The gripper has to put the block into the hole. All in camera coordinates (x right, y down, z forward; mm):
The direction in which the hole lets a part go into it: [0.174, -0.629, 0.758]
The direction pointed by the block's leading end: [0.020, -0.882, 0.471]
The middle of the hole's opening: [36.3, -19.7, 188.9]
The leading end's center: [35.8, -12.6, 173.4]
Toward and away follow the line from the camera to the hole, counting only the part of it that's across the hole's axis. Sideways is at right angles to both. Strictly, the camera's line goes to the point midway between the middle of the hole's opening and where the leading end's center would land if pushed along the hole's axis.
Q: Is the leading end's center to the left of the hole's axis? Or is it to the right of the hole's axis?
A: Right
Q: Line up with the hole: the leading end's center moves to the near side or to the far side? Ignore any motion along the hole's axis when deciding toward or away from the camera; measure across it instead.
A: Far side
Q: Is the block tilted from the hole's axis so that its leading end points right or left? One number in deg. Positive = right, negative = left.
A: -6
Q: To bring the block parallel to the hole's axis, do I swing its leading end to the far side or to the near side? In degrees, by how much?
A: Far side, 23°
